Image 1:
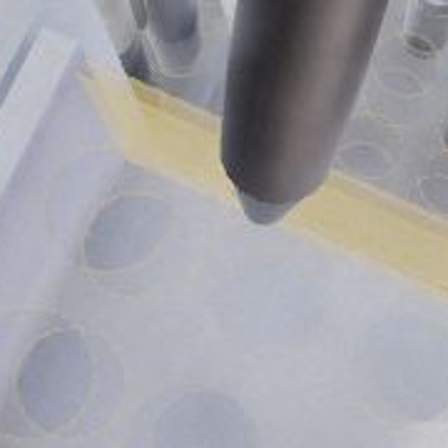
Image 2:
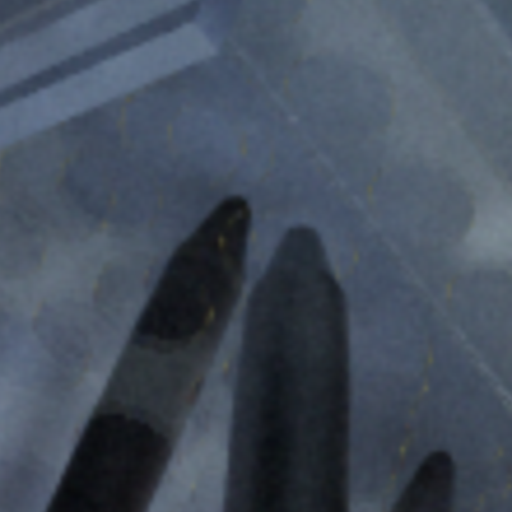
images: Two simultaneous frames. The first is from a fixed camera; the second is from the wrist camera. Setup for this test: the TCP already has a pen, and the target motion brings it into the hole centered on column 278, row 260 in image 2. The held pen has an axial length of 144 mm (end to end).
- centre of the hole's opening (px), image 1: (266, 280)
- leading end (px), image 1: (263, 210)
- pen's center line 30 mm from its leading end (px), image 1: (297, 59)
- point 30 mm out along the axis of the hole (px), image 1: (266, 231)
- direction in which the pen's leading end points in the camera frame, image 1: [-0.10, 0.45, 0.89]
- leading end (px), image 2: (301, 235)
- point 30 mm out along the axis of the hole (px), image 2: (203, 468)
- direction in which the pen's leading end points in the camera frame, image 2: [-0.04, -0.55, 0.84]
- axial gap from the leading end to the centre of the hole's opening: 2.1 mm
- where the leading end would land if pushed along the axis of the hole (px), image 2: (305, 222)
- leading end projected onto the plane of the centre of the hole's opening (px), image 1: (263, 214)
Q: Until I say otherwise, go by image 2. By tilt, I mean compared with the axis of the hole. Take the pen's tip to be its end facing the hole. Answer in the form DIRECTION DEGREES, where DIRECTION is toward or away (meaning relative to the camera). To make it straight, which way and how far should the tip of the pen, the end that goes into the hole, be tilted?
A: toward 11
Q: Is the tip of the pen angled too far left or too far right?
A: Too far left
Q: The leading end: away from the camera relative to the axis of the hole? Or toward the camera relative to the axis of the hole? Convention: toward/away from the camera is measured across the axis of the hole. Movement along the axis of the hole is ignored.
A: toward
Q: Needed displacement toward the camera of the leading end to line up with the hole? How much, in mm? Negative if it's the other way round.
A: -6.4
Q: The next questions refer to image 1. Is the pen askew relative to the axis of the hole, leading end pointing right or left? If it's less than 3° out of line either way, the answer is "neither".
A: left
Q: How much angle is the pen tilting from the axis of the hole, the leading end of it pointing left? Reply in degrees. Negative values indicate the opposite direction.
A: 5
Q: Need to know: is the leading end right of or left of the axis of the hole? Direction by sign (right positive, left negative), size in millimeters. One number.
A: -0.4
